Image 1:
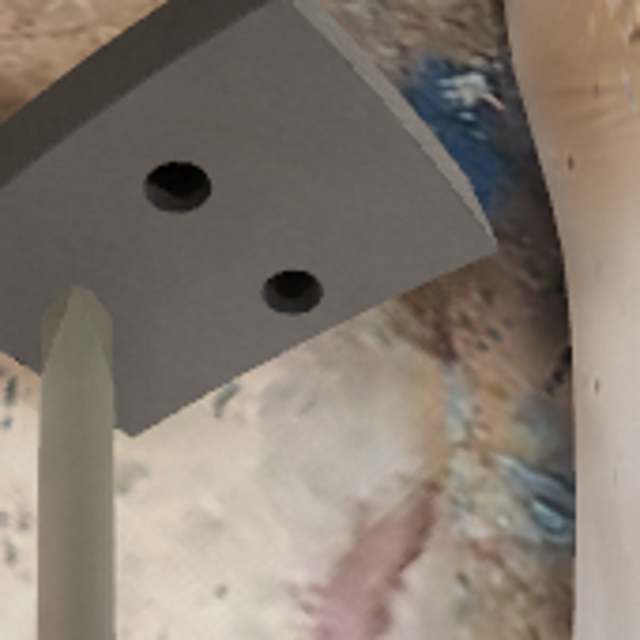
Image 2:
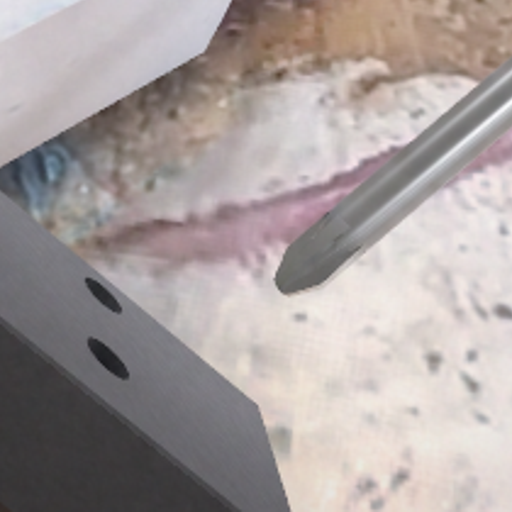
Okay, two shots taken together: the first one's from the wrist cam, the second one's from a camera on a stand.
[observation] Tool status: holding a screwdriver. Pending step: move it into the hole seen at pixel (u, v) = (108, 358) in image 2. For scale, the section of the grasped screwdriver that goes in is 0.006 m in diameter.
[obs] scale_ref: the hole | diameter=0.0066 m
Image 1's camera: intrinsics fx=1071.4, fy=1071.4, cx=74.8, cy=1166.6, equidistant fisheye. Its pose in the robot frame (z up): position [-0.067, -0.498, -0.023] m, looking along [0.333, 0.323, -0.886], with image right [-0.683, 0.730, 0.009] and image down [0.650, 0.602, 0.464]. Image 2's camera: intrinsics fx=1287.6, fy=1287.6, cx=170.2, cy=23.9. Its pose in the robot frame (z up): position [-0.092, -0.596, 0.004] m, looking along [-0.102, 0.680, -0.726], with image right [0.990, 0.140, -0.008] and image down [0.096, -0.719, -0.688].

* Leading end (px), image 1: (76, 290)
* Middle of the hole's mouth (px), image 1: (177, 187)
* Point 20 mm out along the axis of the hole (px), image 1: (192, 298)
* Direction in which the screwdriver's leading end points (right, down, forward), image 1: [0.00, -0.99, -0.14]
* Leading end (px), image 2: (279, 289)
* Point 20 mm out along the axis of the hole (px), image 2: (226, 232)
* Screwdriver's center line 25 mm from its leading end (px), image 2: (450, 143)
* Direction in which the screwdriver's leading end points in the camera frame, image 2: [-0.77, 0.62, -0.12]
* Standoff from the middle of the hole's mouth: 20.4 mm
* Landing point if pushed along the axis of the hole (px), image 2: (152, 422)
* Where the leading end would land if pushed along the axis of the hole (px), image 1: (75, 178)
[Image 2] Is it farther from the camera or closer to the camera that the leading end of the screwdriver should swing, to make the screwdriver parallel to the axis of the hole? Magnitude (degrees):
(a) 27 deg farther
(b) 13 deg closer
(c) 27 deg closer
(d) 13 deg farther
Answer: d
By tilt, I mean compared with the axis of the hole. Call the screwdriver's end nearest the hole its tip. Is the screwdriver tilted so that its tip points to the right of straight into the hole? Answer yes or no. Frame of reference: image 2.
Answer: no
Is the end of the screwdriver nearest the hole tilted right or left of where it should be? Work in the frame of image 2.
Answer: left
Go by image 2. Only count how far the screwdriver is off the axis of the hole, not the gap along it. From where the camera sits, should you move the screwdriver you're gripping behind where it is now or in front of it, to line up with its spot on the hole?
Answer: Behind
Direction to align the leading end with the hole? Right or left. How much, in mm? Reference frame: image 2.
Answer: Left, 8.5 mm
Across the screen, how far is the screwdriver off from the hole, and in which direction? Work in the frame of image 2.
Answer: 8.5 mm to the right
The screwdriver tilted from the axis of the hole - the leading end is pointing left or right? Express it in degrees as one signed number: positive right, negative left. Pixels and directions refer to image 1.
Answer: 2
